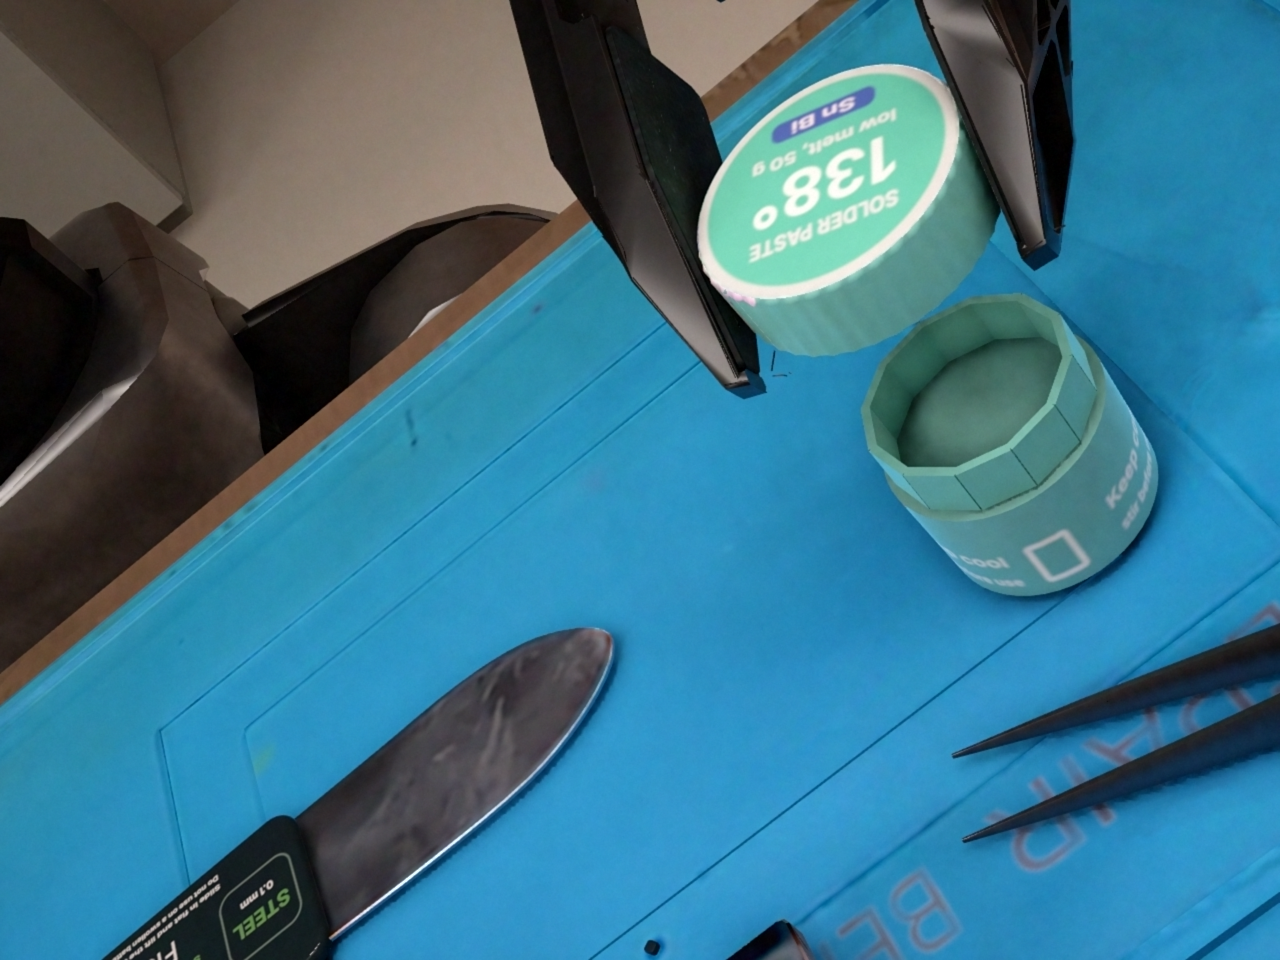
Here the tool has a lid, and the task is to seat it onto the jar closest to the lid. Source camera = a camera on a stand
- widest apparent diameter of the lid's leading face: 299 px
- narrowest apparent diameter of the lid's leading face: 187 px
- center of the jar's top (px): (963, 383)
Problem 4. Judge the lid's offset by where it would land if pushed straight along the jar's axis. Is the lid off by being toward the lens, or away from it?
Toward the lens, 2 mm.
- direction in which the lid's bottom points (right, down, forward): [0.54, 0.53, 0.65]
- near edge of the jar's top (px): (1012, 449)
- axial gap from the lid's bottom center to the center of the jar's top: 33 mm
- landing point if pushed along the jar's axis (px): (978, 386)
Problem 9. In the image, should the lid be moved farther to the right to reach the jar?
No
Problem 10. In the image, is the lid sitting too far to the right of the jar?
Yes
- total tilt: 2°
